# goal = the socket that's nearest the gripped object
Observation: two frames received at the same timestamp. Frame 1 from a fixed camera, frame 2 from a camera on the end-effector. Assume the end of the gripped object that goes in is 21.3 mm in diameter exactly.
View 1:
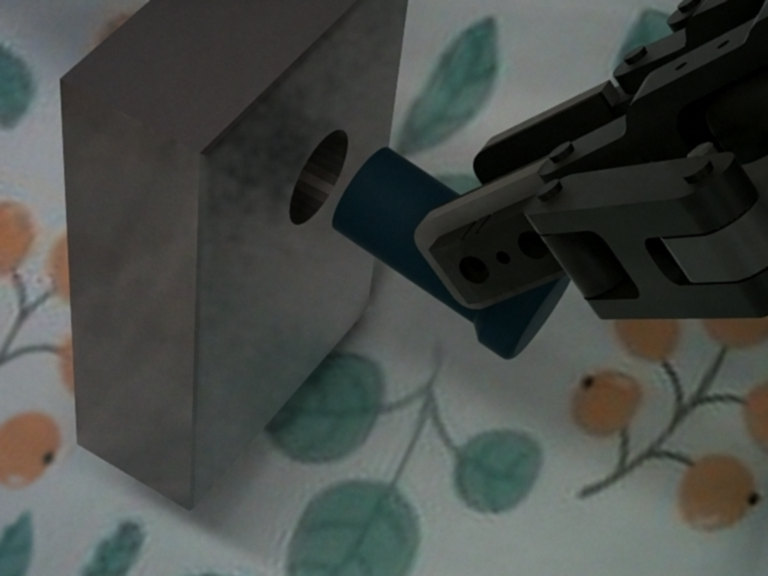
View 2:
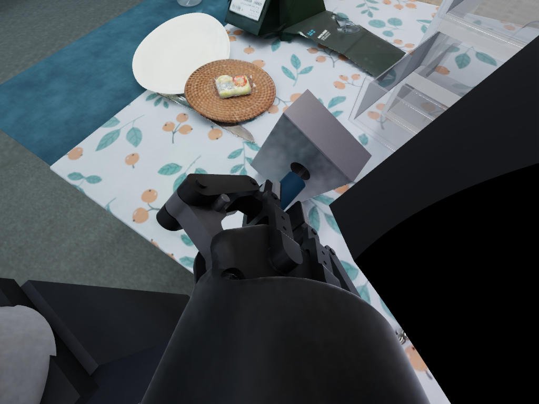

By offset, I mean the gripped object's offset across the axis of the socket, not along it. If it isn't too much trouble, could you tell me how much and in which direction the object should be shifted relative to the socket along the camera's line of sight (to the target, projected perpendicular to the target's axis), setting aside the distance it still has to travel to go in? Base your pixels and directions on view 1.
1.6 mm toward the camera
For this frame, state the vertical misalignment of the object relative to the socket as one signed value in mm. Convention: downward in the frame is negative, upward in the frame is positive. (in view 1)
+2.2 mm
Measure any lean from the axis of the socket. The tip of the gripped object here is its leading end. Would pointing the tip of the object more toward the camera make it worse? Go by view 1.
Yes
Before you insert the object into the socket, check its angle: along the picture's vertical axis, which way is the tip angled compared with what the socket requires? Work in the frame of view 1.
Up
